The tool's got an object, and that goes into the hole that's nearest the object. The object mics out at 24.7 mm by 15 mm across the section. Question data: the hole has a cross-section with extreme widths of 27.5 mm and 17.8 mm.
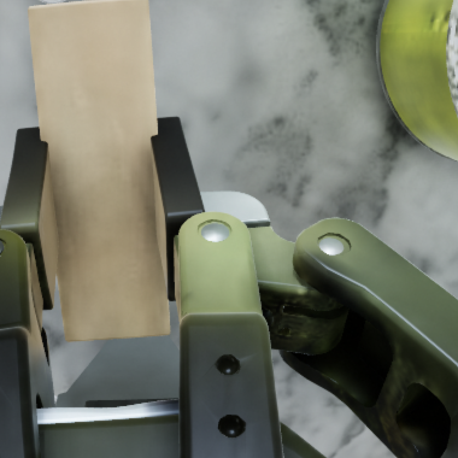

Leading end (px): (118, 325)
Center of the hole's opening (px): (134, 417)
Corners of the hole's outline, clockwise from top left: (85, 400), (186, 397), (188, 434), (78, 437)
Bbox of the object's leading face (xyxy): [65, 308, 170, 343]
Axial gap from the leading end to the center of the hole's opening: 27.0 mm
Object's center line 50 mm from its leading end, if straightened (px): (104, 117)
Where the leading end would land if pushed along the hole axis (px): (124, 418)
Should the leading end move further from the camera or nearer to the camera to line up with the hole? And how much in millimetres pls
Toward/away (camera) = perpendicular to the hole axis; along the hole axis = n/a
Further, 0.4 mm
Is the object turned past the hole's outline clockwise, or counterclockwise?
counterclockwise
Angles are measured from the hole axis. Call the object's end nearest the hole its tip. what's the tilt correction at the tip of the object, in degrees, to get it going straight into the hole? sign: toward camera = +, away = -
+3°
